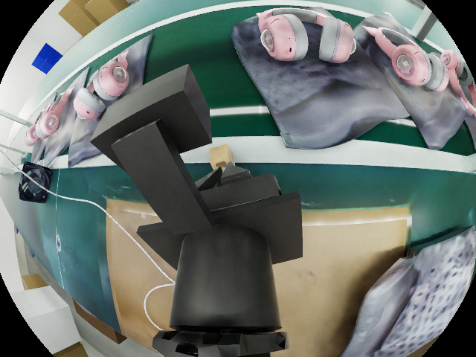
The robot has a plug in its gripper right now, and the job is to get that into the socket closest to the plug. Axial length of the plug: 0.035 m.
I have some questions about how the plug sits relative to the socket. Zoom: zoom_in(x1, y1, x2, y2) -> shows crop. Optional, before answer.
zoom_in(170, 100, 270, 200)
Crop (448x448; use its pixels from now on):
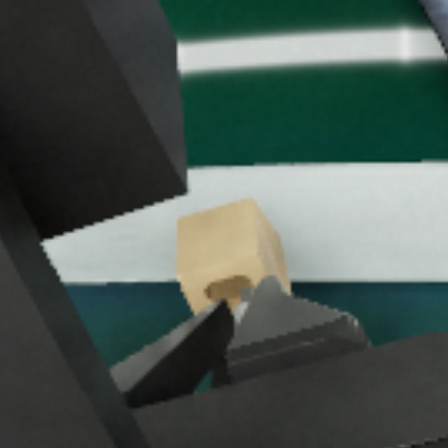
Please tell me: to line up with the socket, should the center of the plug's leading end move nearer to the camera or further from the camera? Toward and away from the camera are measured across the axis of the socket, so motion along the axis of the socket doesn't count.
further
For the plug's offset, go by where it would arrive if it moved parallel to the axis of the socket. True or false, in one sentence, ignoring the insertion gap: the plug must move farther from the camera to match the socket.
True, it must move farther from the camera.
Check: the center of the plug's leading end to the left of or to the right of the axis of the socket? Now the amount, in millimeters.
right, 7 mm
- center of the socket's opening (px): (229, 288)
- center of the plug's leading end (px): (255, 289)
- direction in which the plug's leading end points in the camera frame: [-0.11, -0.76, 0.64]
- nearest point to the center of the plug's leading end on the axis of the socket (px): (229, 299)
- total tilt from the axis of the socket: 5 deg
